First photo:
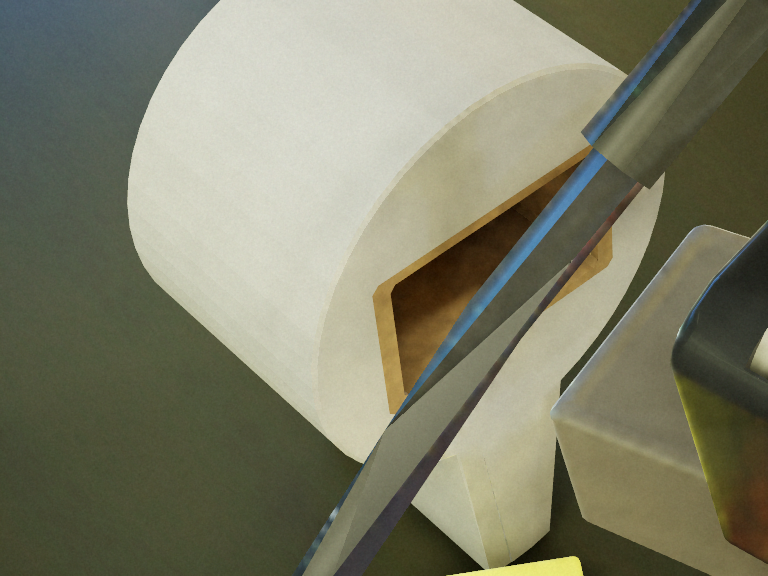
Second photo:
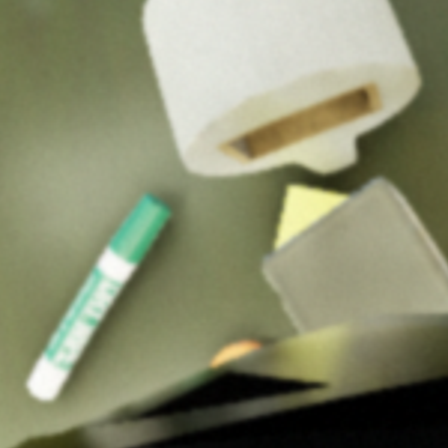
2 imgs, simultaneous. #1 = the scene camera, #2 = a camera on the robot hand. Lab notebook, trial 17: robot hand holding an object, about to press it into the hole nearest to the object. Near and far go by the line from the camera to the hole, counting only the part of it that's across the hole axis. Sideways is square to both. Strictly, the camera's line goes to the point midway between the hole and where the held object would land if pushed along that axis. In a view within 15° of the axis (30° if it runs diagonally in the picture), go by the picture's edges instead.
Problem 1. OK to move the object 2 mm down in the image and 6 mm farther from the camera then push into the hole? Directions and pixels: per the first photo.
No. Tilt the object's back end 15° down in the image, pivoting on its leading end. Twist it 6° clockwise, as seen from its back end. Then make that move, and push it straight in.

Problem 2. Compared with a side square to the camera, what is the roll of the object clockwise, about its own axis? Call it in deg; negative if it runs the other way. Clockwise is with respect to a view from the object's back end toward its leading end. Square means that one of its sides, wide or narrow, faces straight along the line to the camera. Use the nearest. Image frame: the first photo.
33
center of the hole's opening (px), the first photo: (499, 275)
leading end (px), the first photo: (636, 368)
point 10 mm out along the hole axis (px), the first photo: (537, 305)
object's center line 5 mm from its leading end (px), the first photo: (662, 377)
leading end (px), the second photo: (331, 224)
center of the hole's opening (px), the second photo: (303, 125)
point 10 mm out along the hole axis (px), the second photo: (313, 152)
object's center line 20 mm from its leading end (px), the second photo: (364, 277)
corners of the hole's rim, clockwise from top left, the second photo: (225, 143), (365, 87), (373, 111), (252, 160)
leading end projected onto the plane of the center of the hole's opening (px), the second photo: (295, 122)
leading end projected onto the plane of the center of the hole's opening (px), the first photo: (490, 256)
